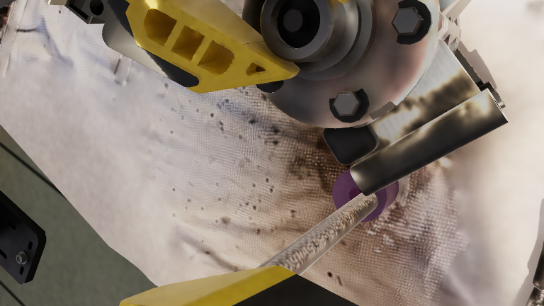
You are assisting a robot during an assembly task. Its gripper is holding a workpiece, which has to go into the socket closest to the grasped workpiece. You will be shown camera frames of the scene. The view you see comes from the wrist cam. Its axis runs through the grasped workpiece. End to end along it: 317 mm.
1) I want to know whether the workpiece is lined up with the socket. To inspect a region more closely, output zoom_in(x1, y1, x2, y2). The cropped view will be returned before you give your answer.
zoom_in(340, 140, 440, 240)
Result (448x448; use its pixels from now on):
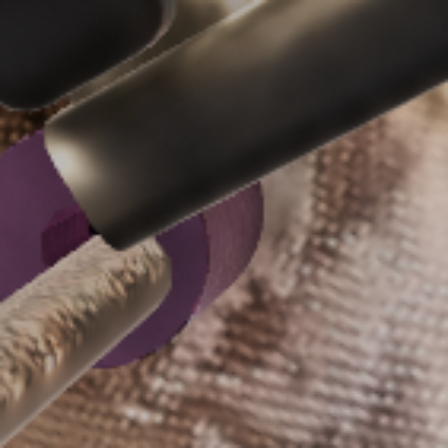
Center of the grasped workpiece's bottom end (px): [130, 268]
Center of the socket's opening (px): [83, 247]
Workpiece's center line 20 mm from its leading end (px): [84, 305]
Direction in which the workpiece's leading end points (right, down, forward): [0.47, -0.13, 0.87]
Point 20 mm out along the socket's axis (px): [43, 271]
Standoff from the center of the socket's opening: 25.4 mm
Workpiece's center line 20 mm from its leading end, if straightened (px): [89, 297]
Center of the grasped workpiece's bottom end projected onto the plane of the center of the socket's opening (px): [174, 236]
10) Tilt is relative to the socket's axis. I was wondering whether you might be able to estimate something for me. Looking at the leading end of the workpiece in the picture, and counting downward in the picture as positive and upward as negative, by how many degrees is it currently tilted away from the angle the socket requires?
-2.9°
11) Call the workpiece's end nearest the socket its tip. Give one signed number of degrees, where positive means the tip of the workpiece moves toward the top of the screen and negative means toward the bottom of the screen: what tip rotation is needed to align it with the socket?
-2.9
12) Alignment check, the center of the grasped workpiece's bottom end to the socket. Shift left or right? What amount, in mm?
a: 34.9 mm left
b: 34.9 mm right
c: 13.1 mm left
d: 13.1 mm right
c
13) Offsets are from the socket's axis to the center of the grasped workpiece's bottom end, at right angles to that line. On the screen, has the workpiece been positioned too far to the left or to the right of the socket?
It has been positioned too far to the right.
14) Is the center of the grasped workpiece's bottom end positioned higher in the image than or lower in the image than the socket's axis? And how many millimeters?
Higher, 2.5 mm
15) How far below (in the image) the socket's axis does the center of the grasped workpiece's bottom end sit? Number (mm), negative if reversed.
-2.5
